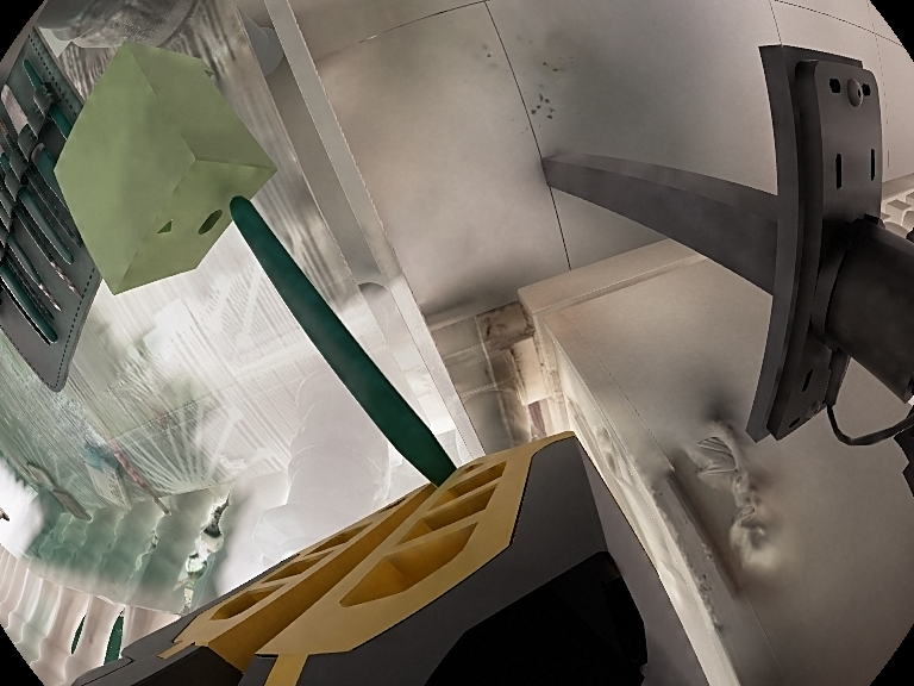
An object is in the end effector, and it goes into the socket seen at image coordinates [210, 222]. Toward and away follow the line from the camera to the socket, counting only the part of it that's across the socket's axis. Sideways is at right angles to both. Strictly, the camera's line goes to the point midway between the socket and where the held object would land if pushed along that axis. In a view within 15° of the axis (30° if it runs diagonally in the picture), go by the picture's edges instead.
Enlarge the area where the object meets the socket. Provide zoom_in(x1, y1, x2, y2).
zoom_in(170, 100, 380, 310)
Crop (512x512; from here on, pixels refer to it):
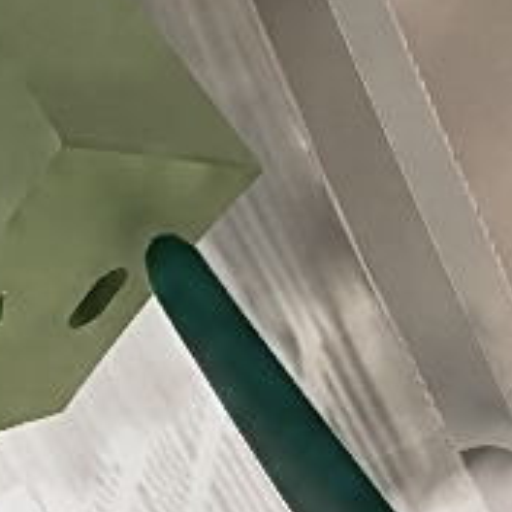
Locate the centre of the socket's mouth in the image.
(98, 298)
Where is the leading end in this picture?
(157, 242)
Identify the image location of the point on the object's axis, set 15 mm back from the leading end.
(245, 374)
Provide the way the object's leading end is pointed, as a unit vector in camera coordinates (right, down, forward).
[-0.59, -0.79, -0.17]
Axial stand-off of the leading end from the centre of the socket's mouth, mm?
2.2 mm
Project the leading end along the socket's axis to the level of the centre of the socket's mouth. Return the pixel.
(145, 224)
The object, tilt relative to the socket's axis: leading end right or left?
Right
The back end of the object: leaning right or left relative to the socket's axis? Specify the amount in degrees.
3° left
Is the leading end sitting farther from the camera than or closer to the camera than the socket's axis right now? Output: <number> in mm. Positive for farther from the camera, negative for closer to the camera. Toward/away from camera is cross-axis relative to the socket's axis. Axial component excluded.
-6.2
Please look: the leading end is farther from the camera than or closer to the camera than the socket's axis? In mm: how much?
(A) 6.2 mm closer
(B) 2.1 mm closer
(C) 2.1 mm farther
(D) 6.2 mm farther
A
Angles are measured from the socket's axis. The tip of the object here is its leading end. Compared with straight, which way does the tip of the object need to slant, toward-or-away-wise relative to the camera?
Toward the camera
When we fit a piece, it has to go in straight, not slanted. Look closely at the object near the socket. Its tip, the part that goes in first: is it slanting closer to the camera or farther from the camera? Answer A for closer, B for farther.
B
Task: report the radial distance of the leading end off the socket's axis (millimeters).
9.5
